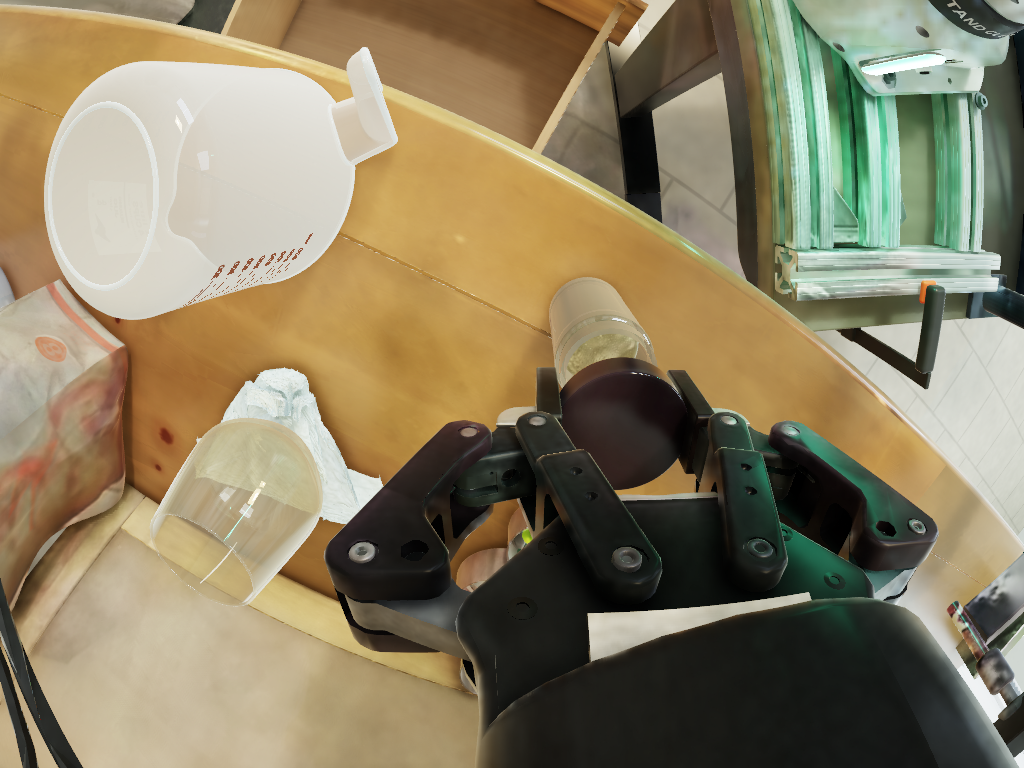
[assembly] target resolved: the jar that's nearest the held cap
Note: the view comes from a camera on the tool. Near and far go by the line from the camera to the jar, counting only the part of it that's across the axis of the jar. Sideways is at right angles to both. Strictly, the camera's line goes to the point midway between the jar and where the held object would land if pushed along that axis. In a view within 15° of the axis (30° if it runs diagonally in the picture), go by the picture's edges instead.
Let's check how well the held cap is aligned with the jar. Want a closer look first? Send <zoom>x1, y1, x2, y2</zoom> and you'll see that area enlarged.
<zoom>500, 290, 720, 510</zoom>
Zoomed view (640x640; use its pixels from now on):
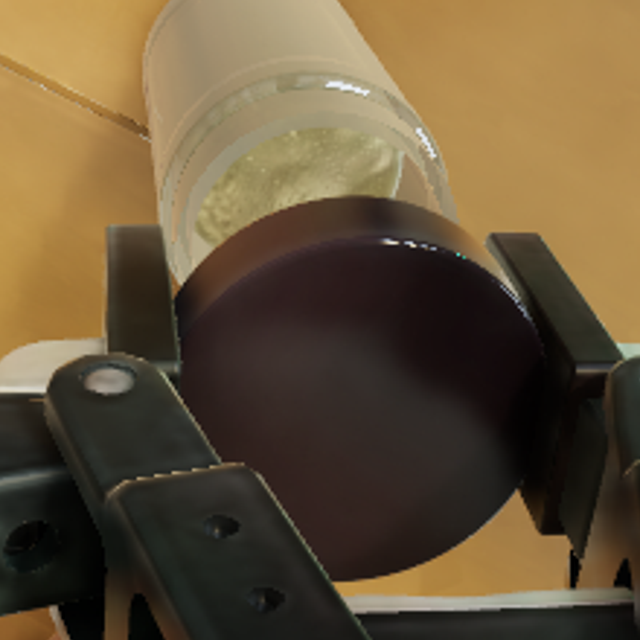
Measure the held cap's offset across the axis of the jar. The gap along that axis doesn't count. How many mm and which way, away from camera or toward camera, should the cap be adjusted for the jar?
2.7 mm toward the camera.
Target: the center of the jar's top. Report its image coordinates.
(319,249)
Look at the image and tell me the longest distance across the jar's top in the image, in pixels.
289
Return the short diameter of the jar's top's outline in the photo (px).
259
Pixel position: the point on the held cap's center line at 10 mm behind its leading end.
(355,415)
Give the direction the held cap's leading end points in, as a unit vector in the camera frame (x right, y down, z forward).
[0.04, -0.42, 0.91]
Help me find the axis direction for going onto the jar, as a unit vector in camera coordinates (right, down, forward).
[0.04, -0.42, 0.91]
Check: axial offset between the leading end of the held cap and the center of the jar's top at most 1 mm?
No
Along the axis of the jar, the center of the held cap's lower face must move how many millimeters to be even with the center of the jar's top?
27.1 mm
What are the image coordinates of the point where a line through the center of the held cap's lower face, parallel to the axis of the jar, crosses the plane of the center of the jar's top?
(309,273)
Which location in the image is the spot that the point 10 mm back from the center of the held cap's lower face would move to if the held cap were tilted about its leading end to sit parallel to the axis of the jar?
(355,415)
